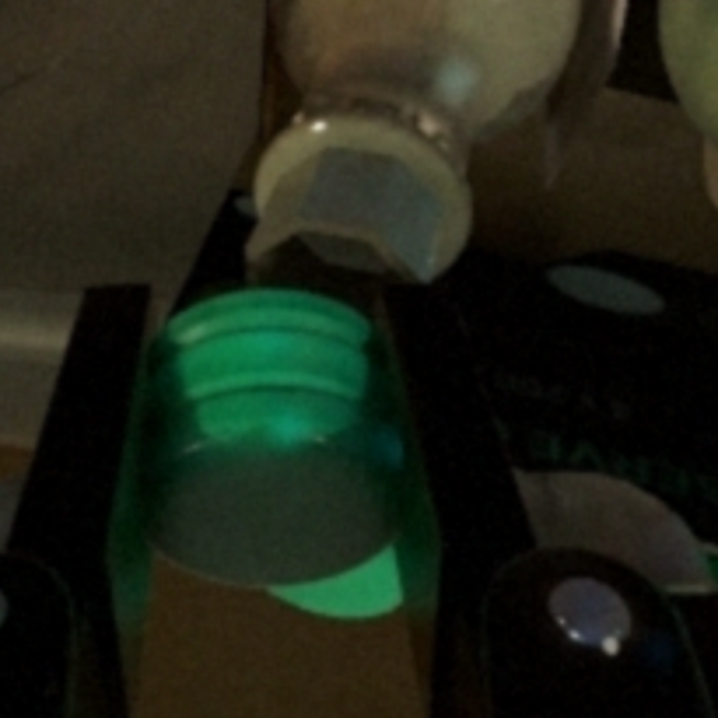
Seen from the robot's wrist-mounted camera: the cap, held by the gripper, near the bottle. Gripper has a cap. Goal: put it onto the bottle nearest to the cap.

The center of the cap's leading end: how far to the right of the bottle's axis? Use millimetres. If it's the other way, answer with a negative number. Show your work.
Leading end at (267, 373), bottle at (331, 292)
Gap along the axis ≈ 10.9 mm
Pushed straight on, it lands at (294, 301)
Its miss has a component of 32.2 px to the left
Scale that way ≈ 9.15 px/mm
Offset = 32.2 / 9.15 = 3.5 mm
Answer: -3.5
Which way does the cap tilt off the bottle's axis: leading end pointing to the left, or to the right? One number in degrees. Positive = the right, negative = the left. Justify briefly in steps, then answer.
Leading end at (267, 373)
10 mm back along its center line: (268, 456)
If it were straight, that would be at (239, 451)
The difference has a component of 29.0 px to the right
At about 10.59 px/mm, that's 29.0 / 10.59 = 2.7 mm
Its back end leans asin(2.7 / 10) = 16° that way, so its leading end points to the left
Answer: -16
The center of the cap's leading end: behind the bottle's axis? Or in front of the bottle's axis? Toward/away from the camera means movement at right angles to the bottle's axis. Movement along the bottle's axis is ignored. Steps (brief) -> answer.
Leading end at (267, 373), bottle at (331, 292)
Gap along the axis ≈ 10.9 mm
Pushed straight on, it lands at (294, 301)
Its miss has a component of 20.5 px away from the viewer
Scale that way ≈ 6.39 px/mm
Offset = 20.5 / 6.39 = 3.2 mm
Answer: Behind
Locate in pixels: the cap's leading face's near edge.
(295, 286)
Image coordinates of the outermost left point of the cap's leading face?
(142, 356)
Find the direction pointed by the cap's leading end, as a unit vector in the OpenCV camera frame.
[0.01, -0.64, 0.77]
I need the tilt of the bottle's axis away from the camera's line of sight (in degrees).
45
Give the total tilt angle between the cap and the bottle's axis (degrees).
16
